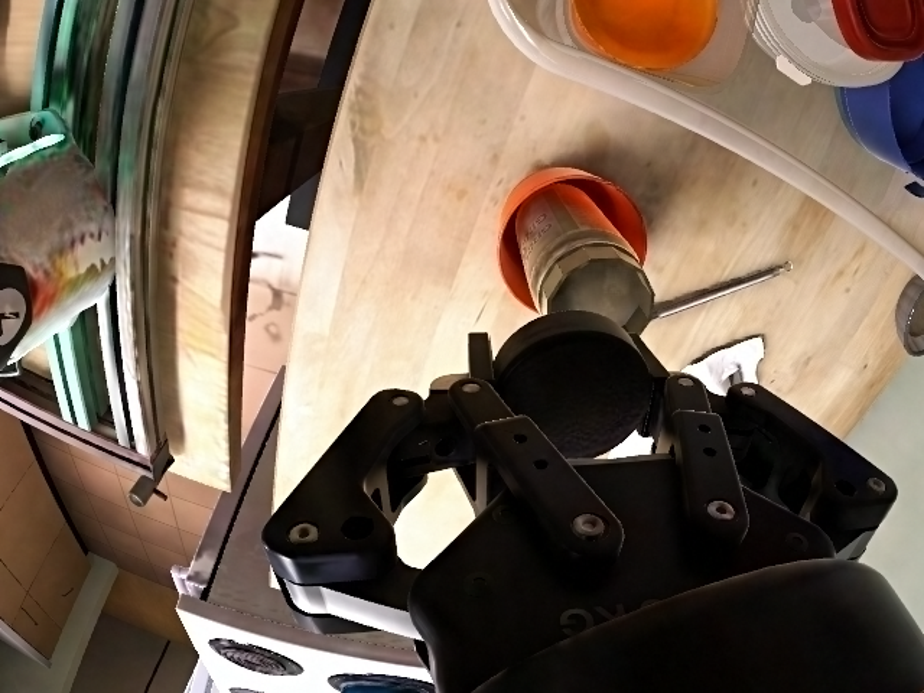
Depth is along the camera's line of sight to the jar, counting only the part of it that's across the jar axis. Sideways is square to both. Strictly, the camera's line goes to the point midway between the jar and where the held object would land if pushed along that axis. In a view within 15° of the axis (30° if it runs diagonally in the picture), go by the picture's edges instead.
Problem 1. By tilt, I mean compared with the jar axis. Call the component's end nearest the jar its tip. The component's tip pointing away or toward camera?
away

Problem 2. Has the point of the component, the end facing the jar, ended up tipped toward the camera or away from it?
Away from it

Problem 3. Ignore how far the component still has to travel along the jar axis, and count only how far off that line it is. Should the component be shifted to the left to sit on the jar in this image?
No
